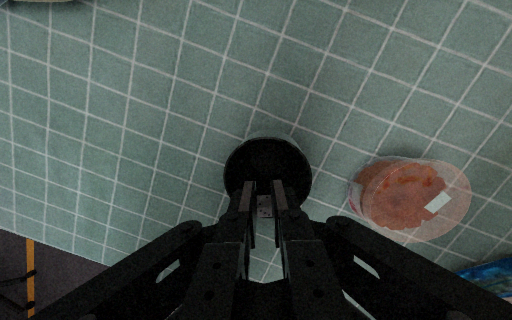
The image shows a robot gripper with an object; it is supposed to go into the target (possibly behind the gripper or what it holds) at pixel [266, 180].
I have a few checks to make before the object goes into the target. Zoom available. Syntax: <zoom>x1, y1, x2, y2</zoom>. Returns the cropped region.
<zoom>170, 70, 350, 250</zoom>
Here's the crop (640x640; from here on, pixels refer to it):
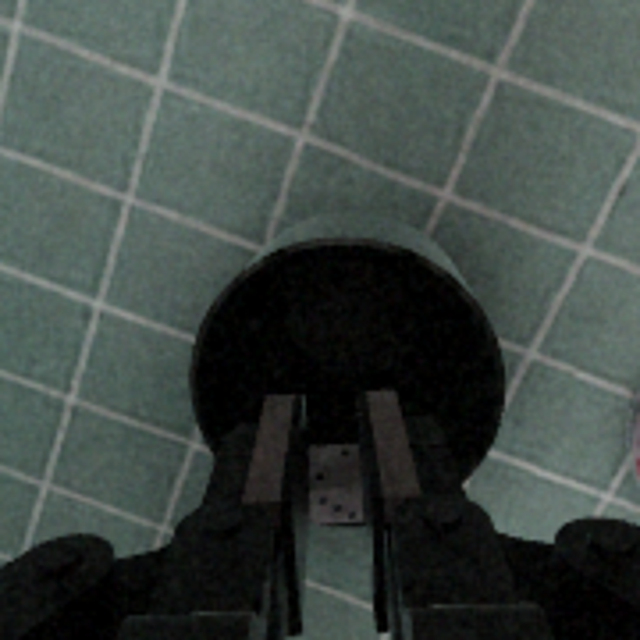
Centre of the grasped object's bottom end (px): (335, 460)
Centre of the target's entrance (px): (344, 391)
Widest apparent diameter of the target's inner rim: 301 px
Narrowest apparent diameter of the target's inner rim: 274 px
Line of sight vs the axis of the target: 24 degrees
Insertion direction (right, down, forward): [0.10, -0.31, 0.94]
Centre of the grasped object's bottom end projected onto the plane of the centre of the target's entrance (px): (343, 391)
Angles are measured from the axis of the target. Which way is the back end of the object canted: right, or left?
It's canted right.
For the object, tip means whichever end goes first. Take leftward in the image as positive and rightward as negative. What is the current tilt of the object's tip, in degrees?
7°
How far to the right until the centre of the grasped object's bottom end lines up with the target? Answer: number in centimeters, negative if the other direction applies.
0.0
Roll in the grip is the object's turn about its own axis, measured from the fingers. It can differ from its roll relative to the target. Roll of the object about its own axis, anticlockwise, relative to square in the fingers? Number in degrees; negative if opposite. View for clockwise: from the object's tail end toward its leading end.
+4
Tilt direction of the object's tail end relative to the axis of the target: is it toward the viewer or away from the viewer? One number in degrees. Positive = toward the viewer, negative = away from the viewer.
-21
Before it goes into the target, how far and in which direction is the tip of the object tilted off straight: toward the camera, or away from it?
21° toward the camera
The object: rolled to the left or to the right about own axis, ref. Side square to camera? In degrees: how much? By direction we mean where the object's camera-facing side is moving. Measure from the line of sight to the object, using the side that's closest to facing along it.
5 degrees left
